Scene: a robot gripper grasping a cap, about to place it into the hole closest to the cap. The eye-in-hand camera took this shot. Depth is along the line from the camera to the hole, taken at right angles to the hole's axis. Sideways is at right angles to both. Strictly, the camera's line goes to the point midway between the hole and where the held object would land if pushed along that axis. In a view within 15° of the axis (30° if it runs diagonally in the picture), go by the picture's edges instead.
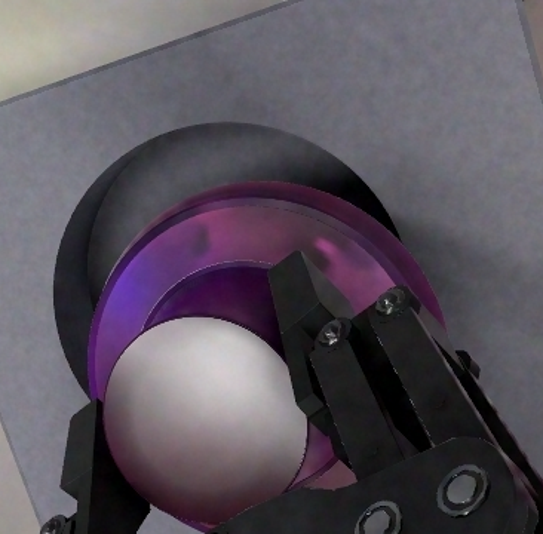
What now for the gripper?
Swing the cap's back end 9 degrees right and 3 degrees farther from the camera, pivoting on its leading end. Move the cap 12 mm left and 8 mm closer to the camera. Then slide it straight in.
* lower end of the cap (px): x=262, y=365
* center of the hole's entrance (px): x=227, y=305
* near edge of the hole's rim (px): x=295, y=135
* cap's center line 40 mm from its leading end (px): x=212, y=411
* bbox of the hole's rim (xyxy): [53, 121, 413, 474]
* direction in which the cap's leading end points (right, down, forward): [0.27, -0.10, 0.96]
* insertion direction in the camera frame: [0.15, -0.21, 0.97]
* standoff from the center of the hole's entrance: 6 mm
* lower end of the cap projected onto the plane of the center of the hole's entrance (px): x=265, y=356
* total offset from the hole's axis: 14 mm
